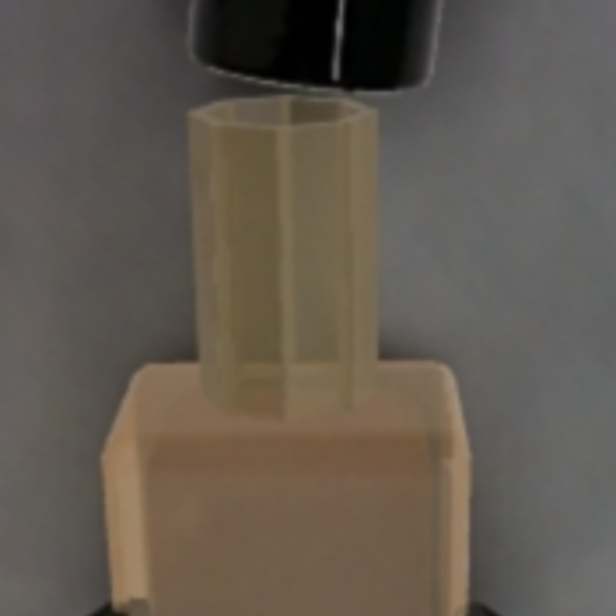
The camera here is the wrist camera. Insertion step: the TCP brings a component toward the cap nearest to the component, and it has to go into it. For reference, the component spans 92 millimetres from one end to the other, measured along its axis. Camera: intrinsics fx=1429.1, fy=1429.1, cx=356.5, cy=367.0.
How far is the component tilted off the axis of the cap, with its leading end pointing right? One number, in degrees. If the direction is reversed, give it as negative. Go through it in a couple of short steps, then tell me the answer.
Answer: Leading end at (282, 111)
30 mm back along its center line: (290, 425)
If it were straight, that would be at (252, 423)
The difference has a component of 37.6 px right
At about 10.48 px/mm, that's 37.6 / 10.48 = 3.6 mm
Its rear end leans asin(3.6 / 30) = 7° that way, so its leading end points left
=> -7
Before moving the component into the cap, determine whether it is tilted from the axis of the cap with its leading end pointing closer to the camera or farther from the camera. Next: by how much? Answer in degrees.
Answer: 0°
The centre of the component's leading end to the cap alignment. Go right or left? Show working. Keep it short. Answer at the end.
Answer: Leading end at (282, 111), cap at (309, 71)
Gap along the axis ≈ 3.7 mm
Pushed straight in, it lands at (286, 69)
Its miss has a component of 22.8 px left
Scale that way ≈ 11.43 px/mm
Offset = 22.8 / 11.43 = 2.0 mm
=> right
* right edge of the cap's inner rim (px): (412, 83)
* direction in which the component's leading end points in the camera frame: [-0.01, -0.94, -0.35]
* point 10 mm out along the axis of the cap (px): (298, 182)
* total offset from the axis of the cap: 2.0 mm
